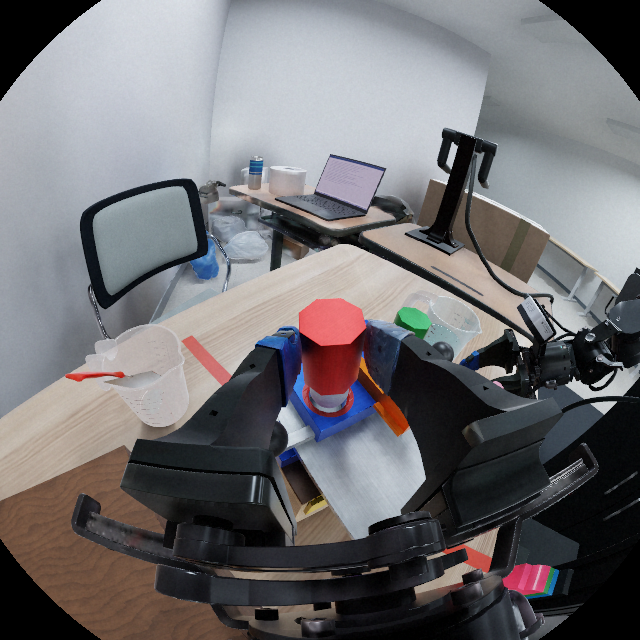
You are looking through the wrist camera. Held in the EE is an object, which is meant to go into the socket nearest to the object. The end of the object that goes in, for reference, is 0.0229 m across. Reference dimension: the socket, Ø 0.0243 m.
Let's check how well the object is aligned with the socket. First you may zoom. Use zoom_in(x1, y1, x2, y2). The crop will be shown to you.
zoom_in(240, 250, 400, 410)
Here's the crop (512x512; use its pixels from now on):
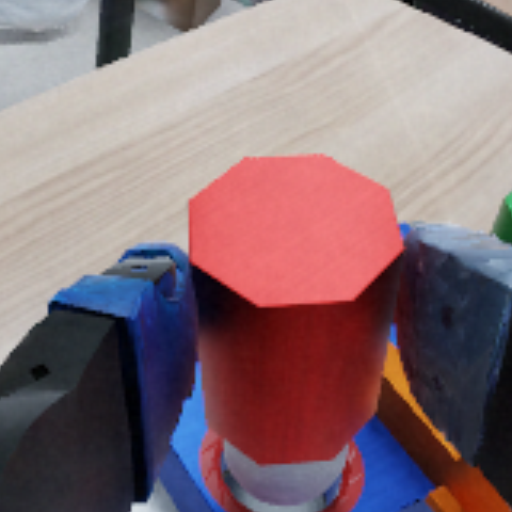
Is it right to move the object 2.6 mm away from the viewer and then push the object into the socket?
No. Swing the object's tail end 7 degrees to the right and 9 degrees away from the viewer, pivoting on its bottom. Then make that move, and slide it straight in.
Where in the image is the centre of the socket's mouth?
(283, 463)
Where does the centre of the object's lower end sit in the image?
(285, 459)
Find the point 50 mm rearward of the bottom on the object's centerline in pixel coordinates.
(291, 289)
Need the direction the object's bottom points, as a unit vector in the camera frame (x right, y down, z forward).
[0.01, 0.71, 0.71]
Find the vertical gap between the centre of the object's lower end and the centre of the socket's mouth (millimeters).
5.0 mm
